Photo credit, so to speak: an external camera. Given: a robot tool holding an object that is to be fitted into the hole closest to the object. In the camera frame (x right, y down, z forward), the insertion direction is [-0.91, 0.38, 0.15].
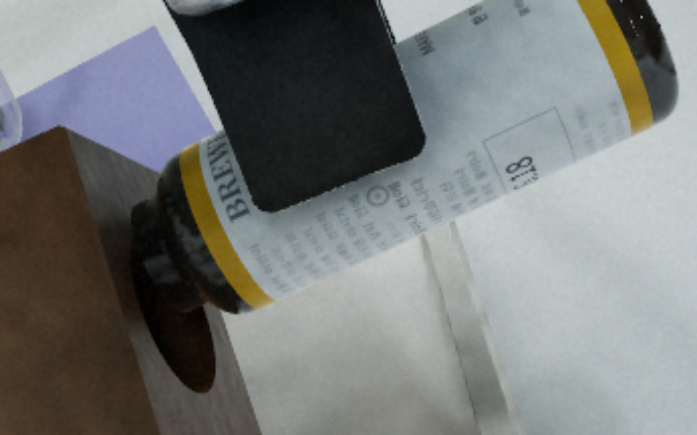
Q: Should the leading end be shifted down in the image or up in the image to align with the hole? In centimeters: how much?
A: Down, 0.71 cm

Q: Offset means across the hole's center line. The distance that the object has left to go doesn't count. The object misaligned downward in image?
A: No

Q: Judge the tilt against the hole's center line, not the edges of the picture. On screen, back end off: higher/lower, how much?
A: Higher, 3°

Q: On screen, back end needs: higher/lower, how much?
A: Lower, 3°

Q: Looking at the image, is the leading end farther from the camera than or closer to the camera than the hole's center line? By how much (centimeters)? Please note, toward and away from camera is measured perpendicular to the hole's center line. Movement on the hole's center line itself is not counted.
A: Closer, 0.35 cm

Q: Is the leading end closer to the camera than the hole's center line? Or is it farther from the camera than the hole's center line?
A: Closer

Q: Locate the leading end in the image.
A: (162, 257)

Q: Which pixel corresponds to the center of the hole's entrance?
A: (175, 309)

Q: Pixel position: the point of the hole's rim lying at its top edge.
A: (141, 227)

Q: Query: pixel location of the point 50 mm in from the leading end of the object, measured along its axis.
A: (503, 94)

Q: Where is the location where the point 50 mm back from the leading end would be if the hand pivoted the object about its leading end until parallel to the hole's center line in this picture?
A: (511, 110)

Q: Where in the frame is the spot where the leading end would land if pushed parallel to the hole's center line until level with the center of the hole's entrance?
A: (147, 264)
